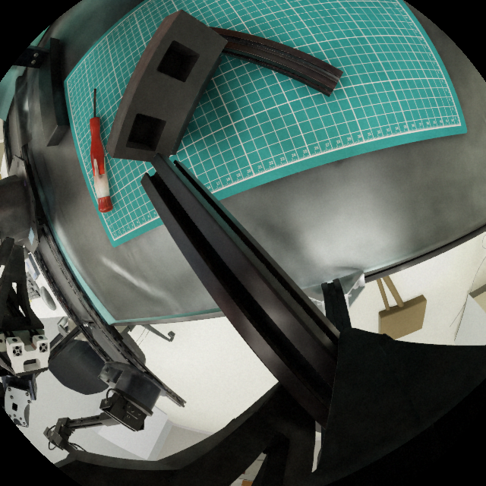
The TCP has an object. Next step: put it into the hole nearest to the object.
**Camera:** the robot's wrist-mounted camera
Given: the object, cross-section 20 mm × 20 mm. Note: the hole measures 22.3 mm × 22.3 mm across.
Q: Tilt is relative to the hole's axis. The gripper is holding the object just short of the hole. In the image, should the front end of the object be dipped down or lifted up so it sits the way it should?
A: down
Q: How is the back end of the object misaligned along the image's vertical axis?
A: Tilted down
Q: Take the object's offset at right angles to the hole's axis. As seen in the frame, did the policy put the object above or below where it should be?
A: Below
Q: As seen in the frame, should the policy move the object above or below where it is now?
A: Above
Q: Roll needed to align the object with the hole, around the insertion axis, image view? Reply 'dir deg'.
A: ccw 10
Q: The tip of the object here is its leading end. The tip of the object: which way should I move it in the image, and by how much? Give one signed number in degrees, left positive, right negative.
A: 6°
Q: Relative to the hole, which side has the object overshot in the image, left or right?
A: Left
